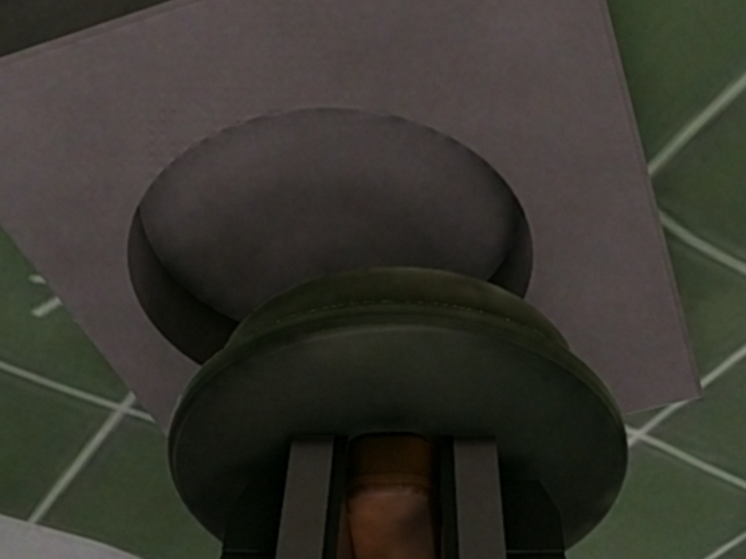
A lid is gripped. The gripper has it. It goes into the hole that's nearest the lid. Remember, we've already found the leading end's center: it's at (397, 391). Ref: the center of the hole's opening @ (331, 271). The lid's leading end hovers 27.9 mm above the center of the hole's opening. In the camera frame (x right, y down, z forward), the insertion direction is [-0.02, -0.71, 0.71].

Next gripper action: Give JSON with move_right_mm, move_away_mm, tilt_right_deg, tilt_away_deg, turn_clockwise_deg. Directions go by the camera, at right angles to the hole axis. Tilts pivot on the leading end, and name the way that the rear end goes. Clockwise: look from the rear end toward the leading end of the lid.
{"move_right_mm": -9.3, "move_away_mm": 4.0, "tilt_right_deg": 2, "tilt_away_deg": -1, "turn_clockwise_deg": 0}
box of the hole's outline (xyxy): [126, 109, 533, 399]
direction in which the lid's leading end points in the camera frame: [0.02, -0.71, 0.70]
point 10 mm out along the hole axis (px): (330, 318)
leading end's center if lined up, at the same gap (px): (329, 411)
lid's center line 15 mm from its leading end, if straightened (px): (401, 482)
